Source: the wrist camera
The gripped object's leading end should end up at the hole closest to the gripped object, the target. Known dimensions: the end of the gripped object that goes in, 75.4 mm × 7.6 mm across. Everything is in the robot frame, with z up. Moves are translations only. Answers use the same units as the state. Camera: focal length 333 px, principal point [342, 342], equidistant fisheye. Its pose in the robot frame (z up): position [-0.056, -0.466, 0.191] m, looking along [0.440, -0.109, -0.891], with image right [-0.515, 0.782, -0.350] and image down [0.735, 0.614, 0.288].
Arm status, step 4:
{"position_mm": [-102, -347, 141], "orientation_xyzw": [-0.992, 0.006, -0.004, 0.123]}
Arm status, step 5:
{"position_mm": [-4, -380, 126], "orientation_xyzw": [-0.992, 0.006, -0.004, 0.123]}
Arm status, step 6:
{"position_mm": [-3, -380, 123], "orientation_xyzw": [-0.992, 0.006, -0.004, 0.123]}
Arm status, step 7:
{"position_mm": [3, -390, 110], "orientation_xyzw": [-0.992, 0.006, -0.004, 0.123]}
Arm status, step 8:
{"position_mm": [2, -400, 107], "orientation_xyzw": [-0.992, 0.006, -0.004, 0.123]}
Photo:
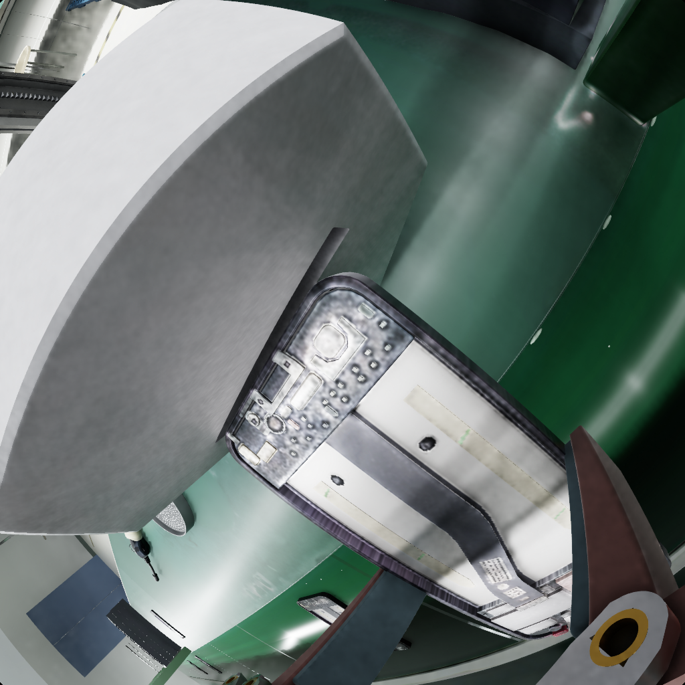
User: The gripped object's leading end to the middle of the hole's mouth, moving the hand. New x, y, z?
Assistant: [-3, -401, 108]
